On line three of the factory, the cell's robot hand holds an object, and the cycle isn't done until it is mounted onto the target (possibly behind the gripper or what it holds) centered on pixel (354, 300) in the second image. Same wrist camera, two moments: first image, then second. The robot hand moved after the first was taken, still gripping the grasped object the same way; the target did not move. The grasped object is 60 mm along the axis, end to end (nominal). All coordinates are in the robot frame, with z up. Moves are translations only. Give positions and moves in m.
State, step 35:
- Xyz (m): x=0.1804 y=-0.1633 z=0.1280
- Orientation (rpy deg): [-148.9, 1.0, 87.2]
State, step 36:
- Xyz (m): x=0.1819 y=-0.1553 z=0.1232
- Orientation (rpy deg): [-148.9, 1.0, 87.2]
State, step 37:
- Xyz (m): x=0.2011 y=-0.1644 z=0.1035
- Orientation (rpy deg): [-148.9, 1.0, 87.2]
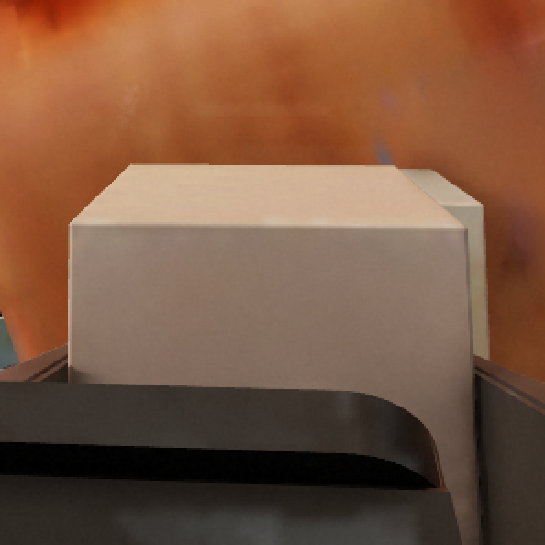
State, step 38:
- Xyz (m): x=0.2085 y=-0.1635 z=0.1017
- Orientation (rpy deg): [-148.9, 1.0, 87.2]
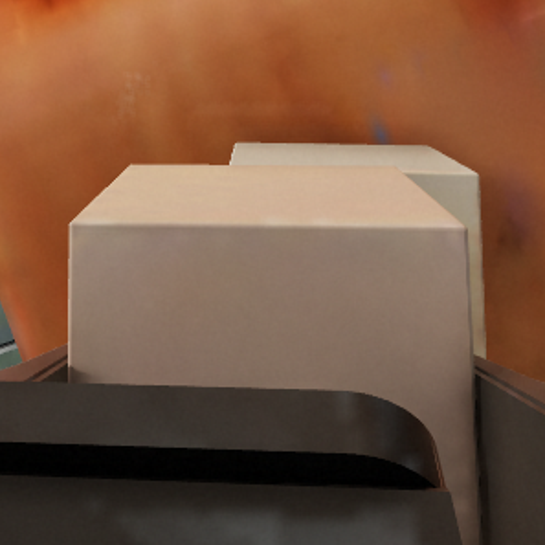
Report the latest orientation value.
[-148.9, 1.0, 87.2]
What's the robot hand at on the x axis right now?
0.2085 m
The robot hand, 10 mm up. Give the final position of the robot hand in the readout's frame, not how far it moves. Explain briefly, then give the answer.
Now at x=0.2085 y=-0.1635 z=0.1017
Move by x=0.0000 y=0.0000 z=0.0100
x: 0.2085 + 0.0000 = 0.2085
y: -0.1635 + 0.0000 = -0.1635
z: 0.1017 + 0.0100 = 0.1117
Final answer: x=0.2085 y=-0.1635 z=0.1117
